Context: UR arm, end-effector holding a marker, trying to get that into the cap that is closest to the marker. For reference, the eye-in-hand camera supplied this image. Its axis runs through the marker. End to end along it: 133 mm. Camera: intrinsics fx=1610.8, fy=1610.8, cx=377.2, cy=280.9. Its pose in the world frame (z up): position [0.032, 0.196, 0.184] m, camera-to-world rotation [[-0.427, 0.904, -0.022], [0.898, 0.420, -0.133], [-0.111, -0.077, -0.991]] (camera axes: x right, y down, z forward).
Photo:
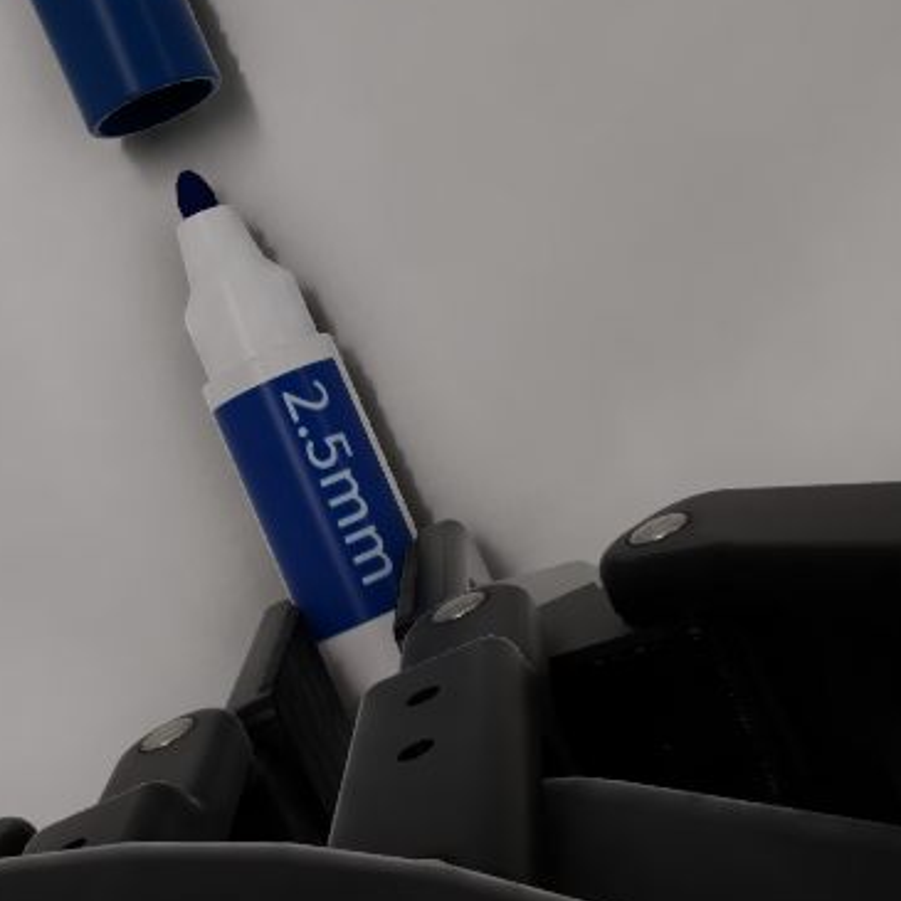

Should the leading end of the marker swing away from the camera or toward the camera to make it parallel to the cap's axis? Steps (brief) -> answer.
If it were straight, the marker would be seen about 77° from end-on
It's seen about 75° from end-on
Its rear end leans 77 - 75 = 2° toward the camera, so its leading end points away from the camera
=> Toward

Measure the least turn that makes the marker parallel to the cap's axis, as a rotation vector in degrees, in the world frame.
[-2, 2, 0]

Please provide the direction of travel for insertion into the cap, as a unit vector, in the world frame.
[-0.65, -0.76, 0.00]

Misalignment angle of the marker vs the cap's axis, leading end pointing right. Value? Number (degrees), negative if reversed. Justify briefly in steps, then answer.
Leading end at (183, 170)
50 mm back along its center line: (359, 578)
If it were straight, that would be at (361, 576)
The difference has a component of 1.8 px left
At about 9.11 px/mm, that's 1.8 / 9.11 = 0.2 mm
Its rear end leans asin(0.2 / 50) = 0° that way
=> 0

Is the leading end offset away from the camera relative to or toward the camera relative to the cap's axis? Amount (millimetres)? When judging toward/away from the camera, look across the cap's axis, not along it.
Away, 2.8 mm

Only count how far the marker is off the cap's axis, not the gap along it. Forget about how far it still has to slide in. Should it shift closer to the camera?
Yes
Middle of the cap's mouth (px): (156, 108)
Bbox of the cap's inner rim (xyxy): [99, 79, 212, 135]
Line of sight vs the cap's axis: 75°
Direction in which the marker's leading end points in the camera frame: [-0.40, -0.90, 0.15]
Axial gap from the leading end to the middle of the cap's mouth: 7.3 mm
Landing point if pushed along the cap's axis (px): (158, 114)
